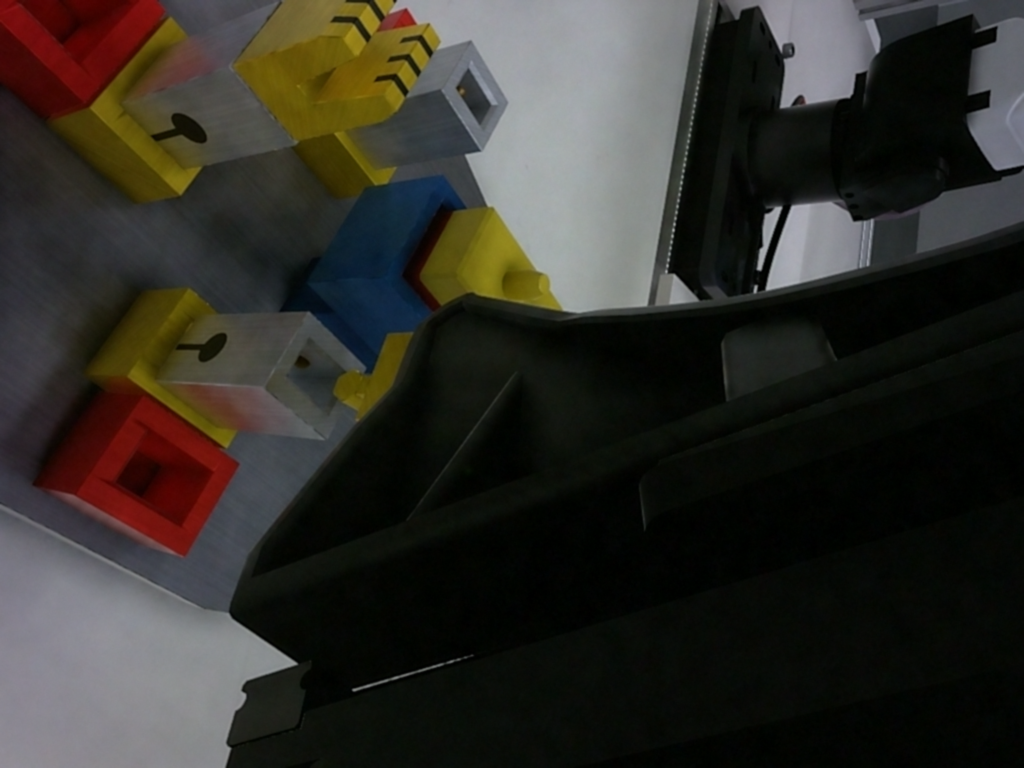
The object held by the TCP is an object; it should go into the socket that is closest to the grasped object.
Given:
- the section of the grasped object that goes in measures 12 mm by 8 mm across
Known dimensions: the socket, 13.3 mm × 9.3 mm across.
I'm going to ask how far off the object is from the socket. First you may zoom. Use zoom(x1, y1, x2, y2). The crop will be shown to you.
zoom(250, 300, 440, 490)
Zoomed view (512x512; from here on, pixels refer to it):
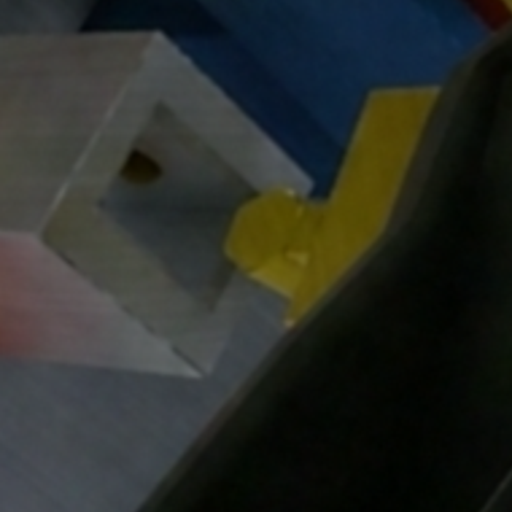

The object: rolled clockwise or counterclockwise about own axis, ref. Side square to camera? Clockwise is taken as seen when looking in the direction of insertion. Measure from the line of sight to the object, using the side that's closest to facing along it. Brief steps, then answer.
Across its leading end, its midline runs from (271, 284) to (293, 227)
Square to the camera, that would run from (281, 287) to (283, 225)
So it's rolled about 22° clockwise
Answer: clockwise

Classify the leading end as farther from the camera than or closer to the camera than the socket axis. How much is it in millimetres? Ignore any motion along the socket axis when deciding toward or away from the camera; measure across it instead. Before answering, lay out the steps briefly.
Leading end at (282, 256), socket at (185, 207)
Gap along the axis ≈ 3.3 mm
Pushed straight in, it lands at (256, 254)
Its miss has a component of 74.1 px farther from the camera
Scale that way ≈ 8.97 px/mm
Offset = 74.1 / 8.97 = 8.3 mm
Answer: farther, 8.3 mm

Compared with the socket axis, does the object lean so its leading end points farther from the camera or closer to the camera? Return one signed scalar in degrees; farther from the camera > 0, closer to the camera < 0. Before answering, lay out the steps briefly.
Leading end at (282, 256)
10 mm back along its center line: (353, 258)
If it were straight, that would be at (363, 261)
The difference has a component of 9.9 px closer to the camera
At about 8.61 px/mm, that's 9.9 / 8.61 = 1.1 mm
Its rear end leans asin(1.1 / 10) = 6° that way, so its leading end points farther from the camera
Answer: +6

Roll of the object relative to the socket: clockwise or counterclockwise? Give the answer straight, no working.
counterclockwise

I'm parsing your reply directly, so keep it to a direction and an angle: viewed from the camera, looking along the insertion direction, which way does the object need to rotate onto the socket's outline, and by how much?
clockwise 11°
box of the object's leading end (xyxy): [218, 198, 343, 311]
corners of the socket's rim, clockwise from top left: (159, 106), (265, 206), (210, 305), (98, 208)
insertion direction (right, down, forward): [-0.80, -0.03, 0.59]
